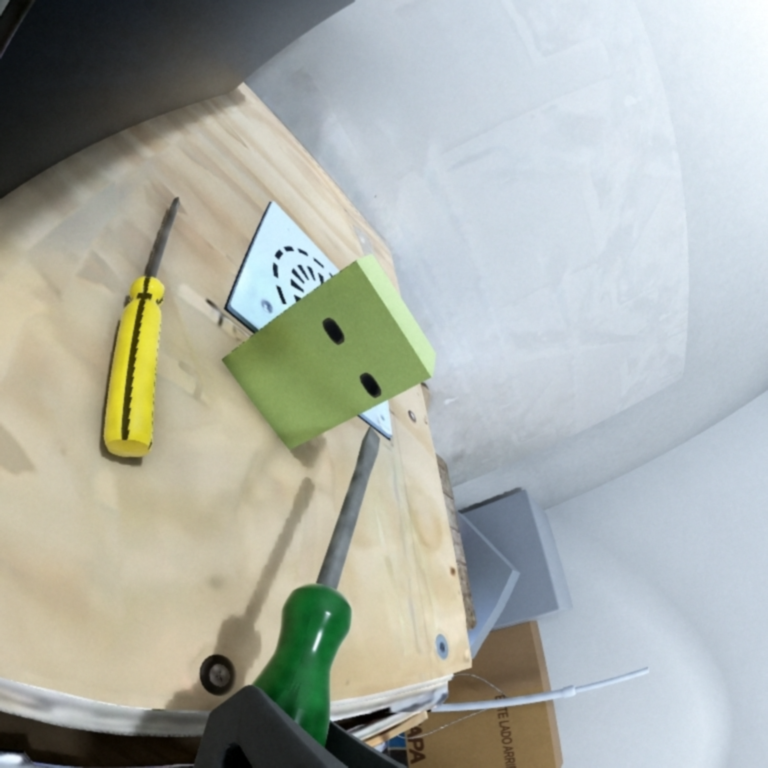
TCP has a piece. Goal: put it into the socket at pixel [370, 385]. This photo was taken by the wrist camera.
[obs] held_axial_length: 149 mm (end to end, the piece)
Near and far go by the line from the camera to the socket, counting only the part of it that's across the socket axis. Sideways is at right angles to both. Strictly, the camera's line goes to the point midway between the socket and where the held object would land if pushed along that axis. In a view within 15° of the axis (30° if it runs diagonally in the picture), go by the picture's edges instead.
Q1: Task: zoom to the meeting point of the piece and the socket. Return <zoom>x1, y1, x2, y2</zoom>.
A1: <zoom>290, 330, 470, 510</zoom>
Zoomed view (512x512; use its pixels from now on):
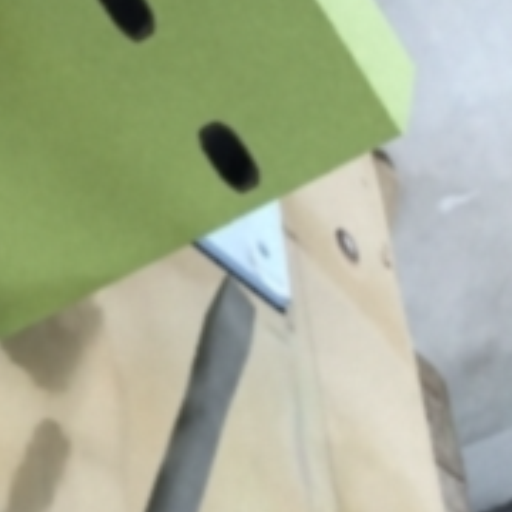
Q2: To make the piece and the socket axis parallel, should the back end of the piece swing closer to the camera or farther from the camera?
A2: closer
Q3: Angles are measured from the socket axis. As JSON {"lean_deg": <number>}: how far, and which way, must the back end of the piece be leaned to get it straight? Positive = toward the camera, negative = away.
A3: {"lean_deg": 4}
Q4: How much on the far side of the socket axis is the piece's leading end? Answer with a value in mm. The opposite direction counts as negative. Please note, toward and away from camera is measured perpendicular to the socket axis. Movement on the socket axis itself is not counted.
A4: +18.7
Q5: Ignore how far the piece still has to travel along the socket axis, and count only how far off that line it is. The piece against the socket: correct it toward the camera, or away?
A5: toward the camera
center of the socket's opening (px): (229, 157)
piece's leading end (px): (240, 292)
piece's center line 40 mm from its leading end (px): (179, 485)
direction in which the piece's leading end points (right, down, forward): [0.16, -0.47, 0.87]
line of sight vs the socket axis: 27 degrees
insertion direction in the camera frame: [0.17, -0.41, 0.90]
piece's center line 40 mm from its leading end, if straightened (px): (174, 468)
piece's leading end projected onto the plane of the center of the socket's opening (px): (243, 284)
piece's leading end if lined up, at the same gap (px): (226, 164)
